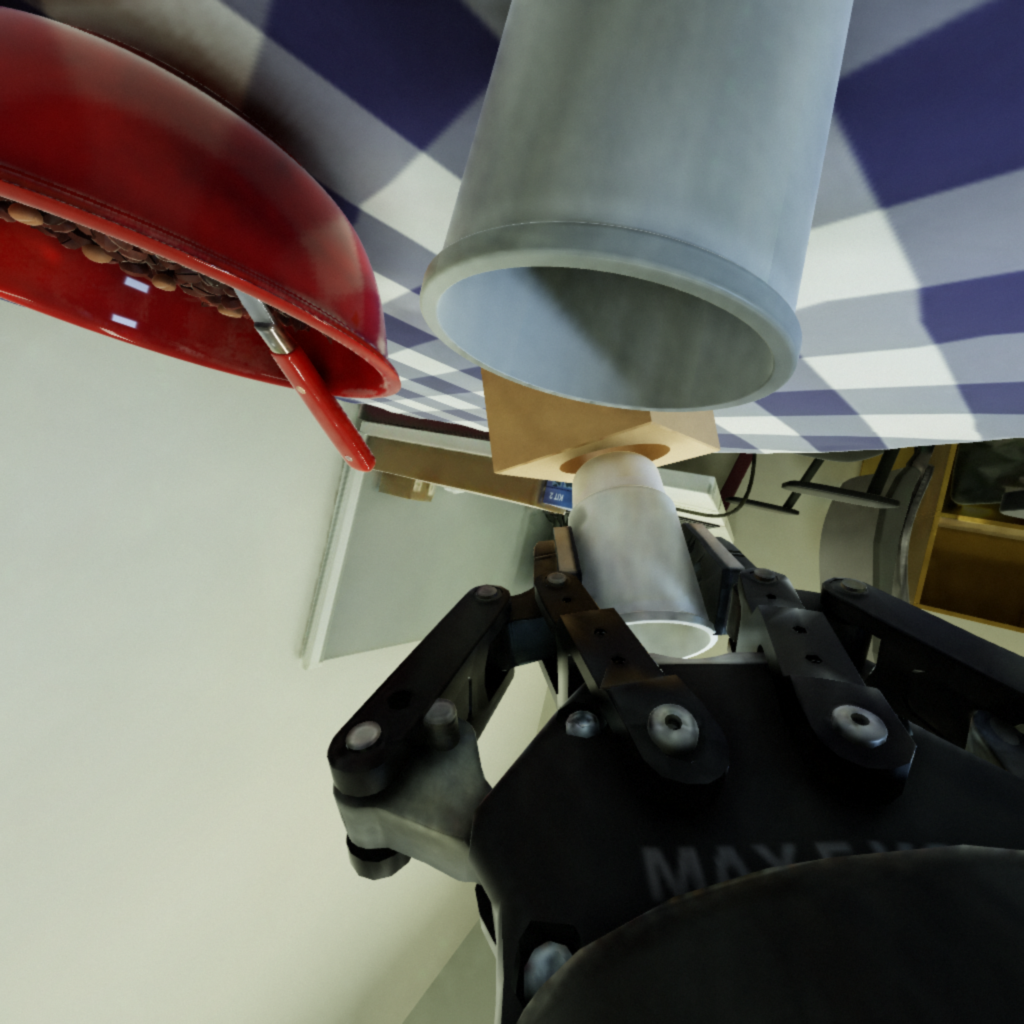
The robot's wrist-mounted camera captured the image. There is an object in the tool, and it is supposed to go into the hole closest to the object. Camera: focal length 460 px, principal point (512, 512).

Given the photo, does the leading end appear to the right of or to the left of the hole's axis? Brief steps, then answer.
Leading end at (613, 473), hole at (613, 460)
Gap along the axis ≈ 6.4 mm
Pushed straight in, it lands at (611, 457)
Its miss has a component of 2.0 px to the left
Scale that way ≈ 2.55 px/mm
Offset = 2.0 / 2.55 = 0.8 mm
=> left

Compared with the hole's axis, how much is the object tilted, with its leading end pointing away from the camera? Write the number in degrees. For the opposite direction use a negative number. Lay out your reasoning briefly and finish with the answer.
If it were straight, the object would be seen about 79° from end-on
It's seen about 52° from end-on
Its tail end leans 79 - 52 = 27° nearer to the camera, so its leading end points further from the camera
=> 27

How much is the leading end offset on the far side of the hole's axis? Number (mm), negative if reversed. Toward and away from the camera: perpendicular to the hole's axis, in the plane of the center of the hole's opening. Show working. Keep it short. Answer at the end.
Leading end at (613, 473), hole at (613, 460)
Gap along the axis ≈ 6.4 mm
Pushed straight in, it lands at (611, 457)
Its miss has a component of 3.1 px nearer to the camera
Scale that way ≈ 0.53 px/mm
Offset = 3.1 / 0.53 = 5.8 mm
=> -5.8
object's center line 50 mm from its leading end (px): (632, 590)
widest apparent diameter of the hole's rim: 112 px
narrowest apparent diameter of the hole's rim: 23 px
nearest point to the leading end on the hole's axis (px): (616, 475)
